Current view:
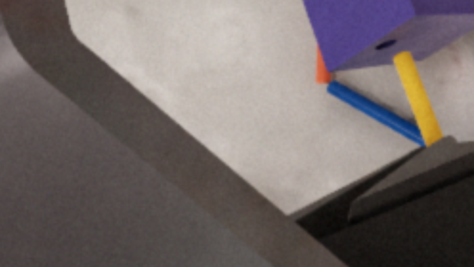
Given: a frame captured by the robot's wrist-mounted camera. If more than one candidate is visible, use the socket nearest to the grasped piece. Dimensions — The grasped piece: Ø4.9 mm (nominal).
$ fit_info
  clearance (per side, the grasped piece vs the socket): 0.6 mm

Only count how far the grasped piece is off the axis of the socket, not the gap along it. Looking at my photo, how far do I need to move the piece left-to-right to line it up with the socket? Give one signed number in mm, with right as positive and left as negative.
-2.7 mm
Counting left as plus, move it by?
2.7 mm
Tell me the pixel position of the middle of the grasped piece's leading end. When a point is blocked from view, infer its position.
(401, 54)
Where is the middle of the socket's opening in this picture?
(386, 44)
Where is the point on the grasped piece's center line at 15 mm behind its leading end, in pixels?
(421, 107)
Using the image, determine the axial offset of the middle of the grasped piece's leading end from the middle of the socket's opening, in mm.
4.5 mm
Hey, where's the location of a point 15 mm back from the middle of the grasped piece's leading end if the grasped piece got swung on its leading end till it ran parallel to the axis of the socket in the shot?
(422, 108)
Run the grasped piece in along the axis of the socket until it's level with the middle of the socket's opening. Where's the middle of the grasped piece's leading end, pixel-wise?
(395, 39)
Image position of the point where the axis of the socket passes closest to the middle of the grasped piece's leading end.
(391, 60)
